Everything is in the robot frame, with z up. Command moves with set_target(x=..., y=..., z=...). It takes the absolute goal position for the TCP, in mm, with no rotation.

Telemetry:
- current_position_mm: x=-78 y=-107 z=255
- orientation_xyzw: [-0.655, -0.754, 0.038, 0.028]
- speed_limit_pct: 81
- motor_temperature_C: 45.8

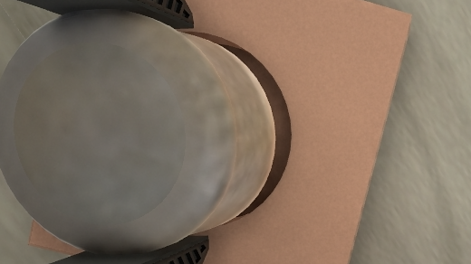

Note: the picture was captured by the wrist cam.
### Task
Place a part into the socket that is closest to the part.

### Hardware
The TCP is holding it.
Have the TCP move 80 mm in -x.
set_target(x=-158, y=-107, z=255)
